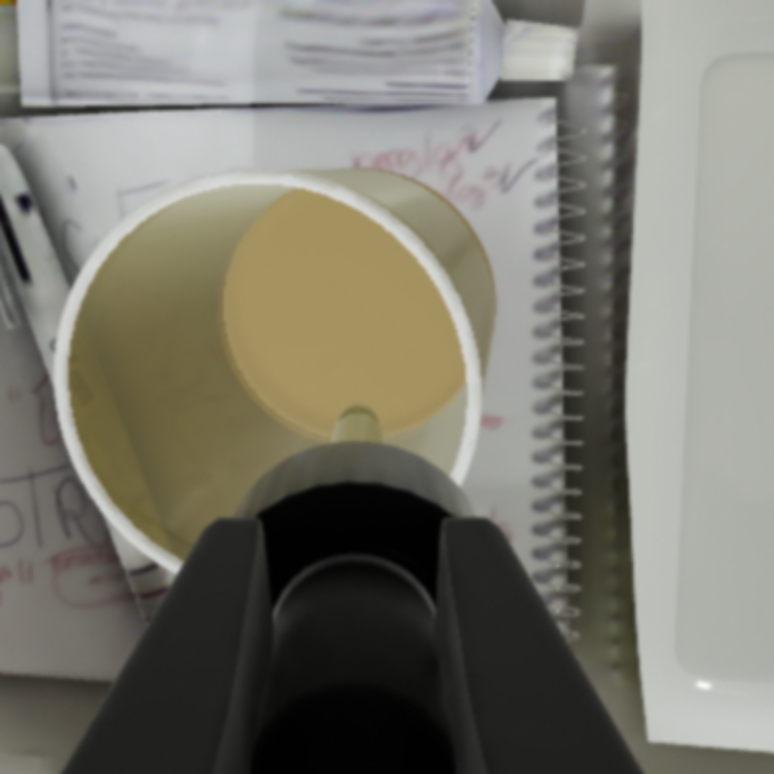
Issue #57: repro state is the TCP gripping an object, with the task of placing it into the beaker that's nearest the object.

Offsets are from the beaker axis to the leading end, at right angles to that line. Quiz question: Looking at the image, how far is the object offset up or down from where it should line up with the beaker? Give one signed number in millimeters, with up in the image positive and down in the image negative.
-1.7 mm

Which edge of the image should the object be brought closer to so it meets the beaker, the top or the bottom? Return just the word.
top

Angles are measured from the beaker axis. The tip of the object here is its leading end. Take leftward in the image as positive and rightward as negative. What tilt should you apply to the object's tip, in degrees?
-9°

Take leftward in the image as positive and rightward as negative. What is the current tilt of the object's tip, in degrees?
9°

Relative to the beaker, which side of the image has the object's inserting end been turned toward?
Left

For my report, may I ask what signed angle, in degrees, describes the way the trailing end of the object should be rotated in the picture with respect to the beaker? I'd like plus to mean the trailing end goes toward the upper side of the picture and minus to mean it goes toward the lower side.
-2°

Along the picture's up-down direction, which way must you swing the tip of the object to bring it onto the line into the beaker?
Upward

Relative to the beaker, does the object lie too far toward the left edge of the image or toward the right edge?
It lies too far toward the right edge.
